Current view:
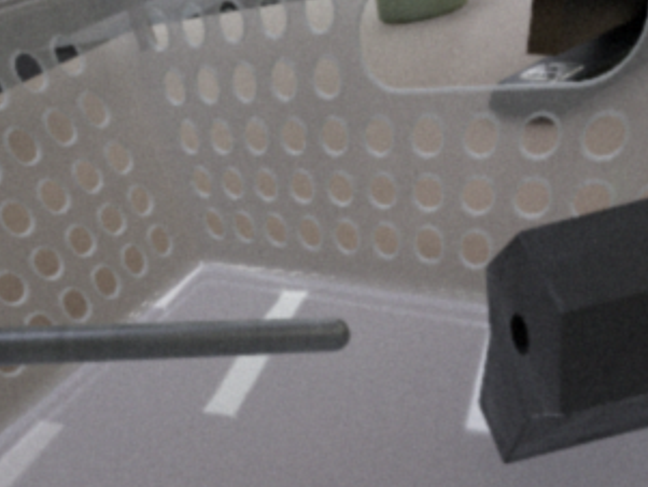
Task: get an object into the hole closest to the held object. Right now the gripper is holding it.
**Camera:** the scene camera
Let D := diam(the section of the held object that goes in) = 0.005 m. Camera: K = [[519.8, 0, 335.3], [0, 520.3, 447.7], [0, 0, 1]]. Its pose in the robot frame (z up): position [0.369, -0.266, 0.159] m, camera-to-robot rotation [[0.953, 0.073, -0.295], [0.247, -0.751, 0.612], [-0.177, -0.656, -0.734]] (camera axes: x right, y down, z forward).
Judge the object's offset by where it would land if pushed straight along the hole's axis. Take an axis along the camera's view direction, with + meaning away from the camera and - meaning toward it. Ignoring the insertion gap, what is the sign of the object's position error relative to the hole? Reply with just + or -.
+

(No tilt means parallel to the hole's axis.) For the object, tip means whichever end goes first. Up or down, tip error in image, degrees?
Down 11°

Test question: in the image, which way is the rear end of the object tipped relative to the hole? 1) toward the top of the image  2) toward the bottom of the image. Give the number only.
1

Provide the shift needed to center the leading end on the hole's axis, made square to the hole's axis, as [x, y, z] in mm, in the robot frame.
[2.8, -6.0, -2.8]

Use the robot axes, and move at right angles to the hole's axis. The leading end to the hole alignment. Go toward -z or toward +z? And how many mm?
-z, 2.8 mm

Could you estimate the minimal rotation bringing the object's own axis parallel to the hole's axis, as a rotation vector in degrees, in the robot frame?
[7, -15, -3]

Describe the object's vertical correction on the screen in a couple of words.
Move it down

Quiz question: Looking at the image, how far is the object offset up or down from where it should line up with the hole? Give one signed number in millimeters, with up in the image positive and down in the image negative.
+6.3 mm

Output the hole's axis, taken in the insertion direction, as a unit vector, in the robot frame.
[0.91, 0.42, 0.00]

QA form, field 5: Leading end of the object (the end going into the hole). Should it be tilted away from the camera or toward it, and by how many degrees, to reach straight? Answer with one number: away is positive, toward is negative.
-13°

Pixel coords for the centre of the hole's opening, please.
(519, 334)

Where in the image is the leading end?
(349, 334)

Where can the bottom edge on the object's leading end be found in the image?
(350, 349)

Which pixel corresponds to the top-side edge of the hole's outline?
(515, 313)

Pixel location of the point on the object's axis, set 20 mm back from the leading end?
(213, 339)

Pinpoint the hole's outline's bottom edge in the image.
(523, 355)

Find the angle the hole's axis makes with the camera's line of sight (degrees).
69°

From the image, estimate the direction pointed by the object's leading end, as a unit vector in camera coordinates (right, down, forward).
[0.97, -0.09, 0.23]

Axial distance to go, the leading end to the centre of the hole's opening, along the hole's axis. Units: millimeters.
23.7 mm

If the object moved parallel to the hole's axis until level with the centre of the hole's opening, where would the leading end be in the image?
(502, 294)

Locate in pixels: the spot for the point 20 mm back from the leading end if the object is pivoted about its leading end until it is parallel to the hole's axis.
(220, 367)
